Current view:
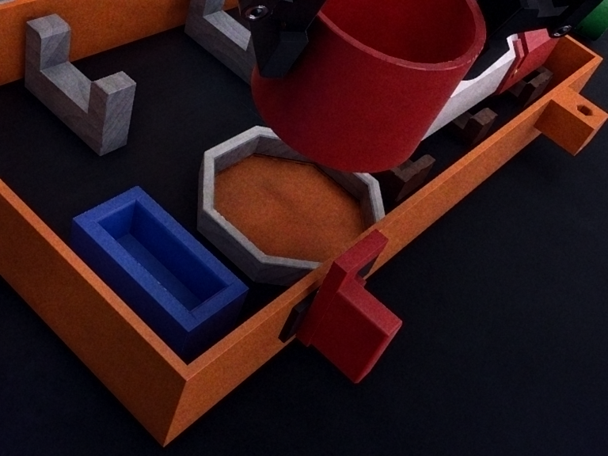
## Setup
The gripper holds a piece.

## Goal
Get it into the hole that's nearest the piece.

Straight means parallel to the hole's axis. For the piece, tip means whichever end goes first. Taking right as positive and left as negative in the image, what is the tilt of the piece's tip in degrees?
-3°
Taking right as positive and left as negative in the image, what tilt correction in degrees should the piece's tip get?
3°
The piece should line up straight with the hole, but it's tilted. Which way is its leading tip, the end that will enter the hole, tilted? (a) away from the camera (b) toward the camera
a
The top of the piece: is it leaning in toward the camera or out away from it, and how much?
In toward the camera, 6 degrees
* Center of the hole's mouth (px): (297, 193)
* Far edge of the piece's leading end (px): (359, 53)
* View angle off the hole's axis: 48°
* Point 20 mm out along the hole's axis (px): (314, 152)
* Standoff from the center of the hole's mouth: 41.7 mm
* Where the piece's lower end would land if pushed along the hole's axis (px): (299, 194)
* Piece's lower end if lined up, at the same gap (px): (335, 102)
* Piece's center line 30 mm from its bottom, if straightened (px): (372, 21)
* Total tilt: 6°
